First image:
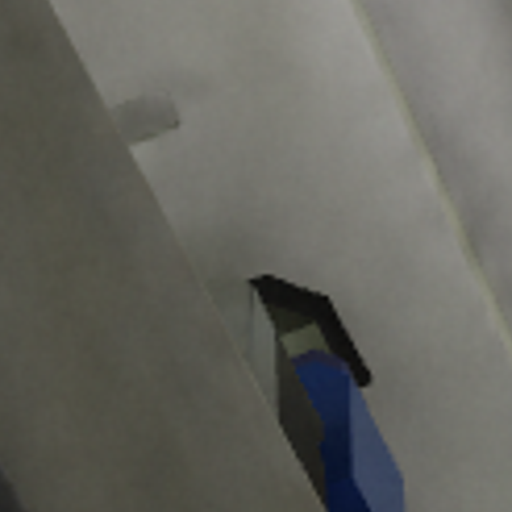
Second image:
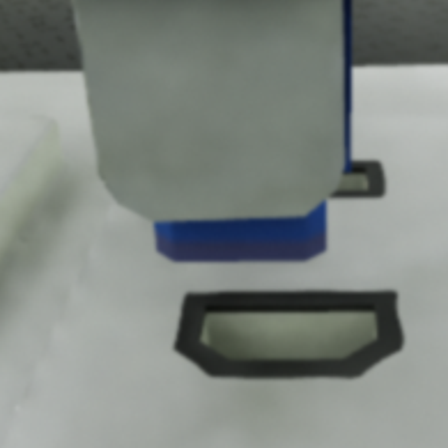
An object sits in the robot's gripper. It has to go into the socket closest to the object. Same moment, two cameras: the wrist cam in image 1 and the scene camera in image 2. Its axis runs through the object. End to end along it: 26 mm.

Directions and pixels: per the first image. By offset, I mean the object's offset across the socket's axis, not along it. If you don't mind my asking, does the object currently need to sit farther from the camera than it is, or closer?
farther
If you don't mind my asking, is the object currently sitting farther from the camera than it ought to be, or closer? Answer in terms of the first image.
closer
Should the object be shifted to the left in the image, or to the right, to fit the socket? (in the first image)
It should be shifted to the left.
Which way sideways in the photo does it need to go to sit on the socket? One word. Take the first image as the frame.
left
